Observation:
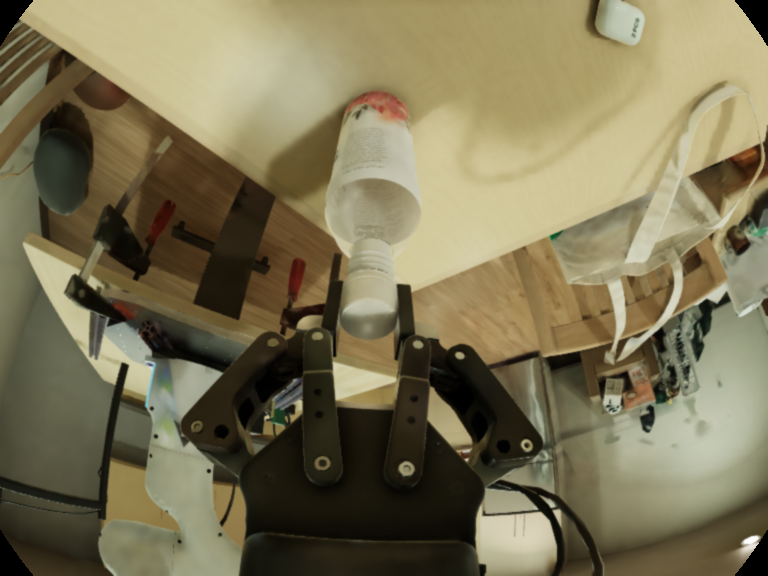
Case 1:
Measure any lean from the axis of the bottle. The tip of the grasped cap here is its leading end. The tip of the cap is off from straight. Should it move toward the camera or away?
toward
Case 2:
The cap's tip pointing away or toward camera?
away
